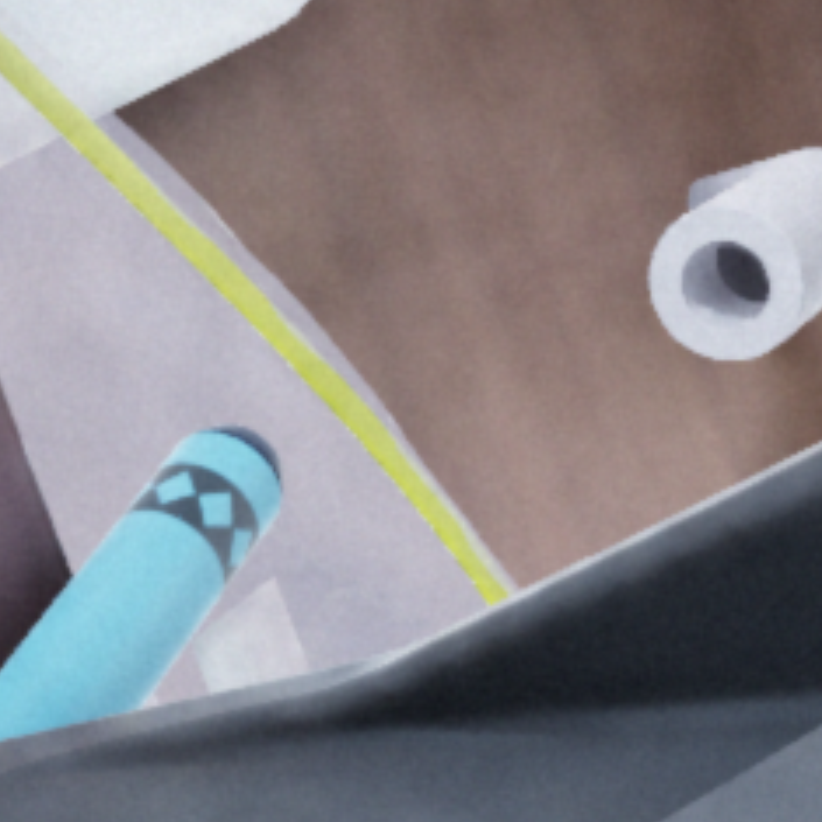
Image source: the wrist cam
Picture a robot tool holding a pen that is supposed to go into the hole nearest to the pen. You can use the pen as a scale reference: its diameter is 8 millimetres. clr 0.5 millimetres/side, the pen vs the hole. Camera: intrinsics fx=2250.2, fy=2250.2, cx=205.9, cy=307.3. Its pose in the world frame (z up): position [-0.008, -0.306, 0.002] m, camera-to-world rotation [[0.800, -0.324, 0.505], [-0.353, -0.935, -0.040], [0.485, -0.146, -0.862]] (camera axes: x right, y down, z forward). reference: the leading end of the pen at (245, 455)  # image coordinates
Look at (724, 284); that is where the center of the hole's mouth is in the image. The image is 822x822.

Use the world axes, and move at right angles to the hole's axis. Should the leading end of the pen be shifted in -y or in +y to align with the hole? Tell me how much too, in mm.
-y, 9 mm
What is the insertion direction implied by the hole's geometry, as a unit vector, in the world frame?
[0.89, 0.00, -0.45]
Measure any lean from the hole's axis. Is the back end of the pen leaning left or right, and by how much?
Right, 2°
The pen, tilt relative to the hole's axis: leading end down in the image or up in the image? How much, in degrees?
up, 19°
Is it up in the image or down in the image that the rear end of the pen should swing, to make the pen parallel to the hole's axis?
up
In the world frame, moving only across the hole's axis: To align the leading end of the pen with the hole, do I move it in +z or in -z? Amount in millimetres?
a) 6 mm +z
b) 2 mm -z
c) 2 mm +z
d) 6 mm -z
c
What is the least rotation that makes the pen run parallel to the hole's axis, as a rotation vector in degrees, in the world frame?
[-8, 6, -16]
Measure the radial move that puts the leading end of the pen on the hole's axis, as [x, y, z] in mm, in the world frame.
[1.1, -8.9, 2.2]
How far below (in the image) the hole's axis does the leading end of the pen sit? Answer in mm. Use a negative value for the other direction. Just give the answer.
-7
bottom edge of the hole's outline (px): (722, 328)
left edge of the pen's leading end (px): (199, 448)
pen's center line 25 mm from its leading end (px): (62, 701)
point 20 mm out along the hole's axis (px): (659, 331)
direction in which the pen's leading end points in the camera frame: [0.44, -0.53, 0.73]
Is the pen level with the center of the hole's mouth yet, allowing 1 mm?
no
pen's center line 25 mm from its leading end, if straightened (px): (35, 577)
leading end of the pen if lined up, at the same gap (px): (322, 572)
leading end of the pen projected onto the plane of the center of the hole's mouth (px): (671, 207)
